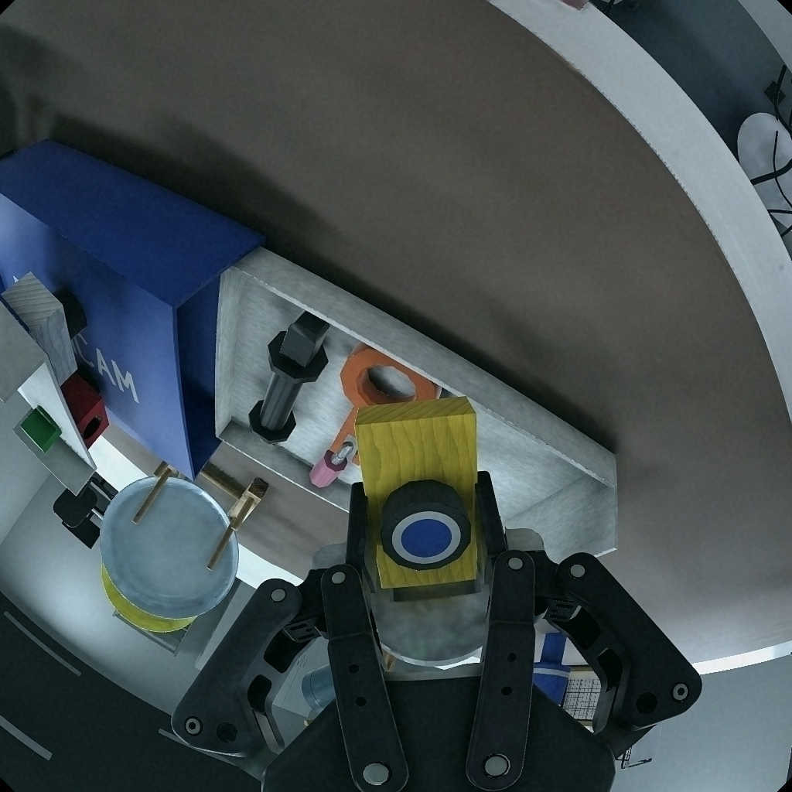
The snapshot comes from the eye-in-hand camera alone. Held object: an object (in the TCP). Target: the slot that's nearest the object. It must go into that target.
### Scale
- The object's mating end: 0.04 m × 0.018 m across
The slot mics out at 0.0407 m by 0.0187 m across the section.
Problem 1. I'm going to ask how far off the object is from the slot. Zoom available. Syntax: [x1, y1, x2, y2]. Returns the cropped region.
[310, 340, 570, 600]
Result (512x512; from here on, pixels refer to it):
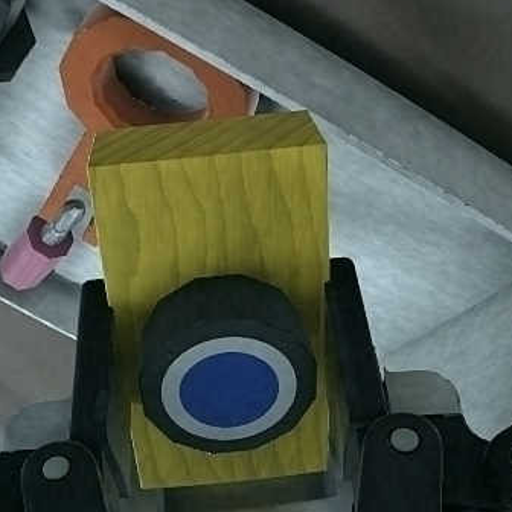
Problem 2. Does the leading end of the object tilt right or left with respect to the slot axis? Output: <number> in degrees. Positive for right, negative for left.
0
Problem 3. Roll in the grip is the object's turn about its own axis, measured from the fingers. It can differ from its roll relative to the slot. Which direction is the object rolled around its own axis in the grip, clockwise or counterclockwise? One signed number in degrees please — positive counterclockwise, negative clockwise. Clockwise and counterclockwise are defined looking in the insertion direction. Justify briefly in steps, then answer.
Across its leading end, its midline runs from (142, 461) to (320, 443)
Square in the fingers, that would run from (142, 459) to (321, 446)
So it's rolled about 2° counterclockwise
Answer: +2
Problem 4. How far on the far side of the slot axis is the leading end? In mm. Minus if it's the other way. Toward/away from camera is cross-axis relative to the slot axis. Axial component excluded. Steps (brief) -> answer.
Leading end at (231, 454), slot at (243, 470)
Gap along the axis ≈ 6.6 mm
Pushed straight in, it lands at (232, 463)
Its miss has a component of 7.4 px away from the camera
Scale that way ≈ 3.96 px/mm
Offset = 7.4 / 3.96 = 1.9 mm
Answer: +1.9
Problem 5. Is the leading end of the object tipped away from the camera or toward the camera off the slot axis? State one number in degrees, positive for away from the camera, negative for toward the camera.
-25
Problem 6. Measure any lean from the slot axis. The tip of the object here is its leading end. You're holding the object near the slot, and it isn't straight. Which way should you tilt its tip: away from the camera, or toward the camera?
away
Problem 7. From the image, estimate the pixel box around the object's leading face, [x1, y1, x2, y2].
[141, 418, 327, 490]
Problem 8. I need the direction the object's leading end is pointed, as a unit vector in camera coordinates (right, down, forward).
[0.10, 0.95, 0.31]
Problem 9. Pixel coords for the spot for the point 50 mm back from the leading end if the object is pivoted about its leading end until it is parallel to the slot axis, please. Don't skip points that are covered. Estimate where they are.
(222, 351)
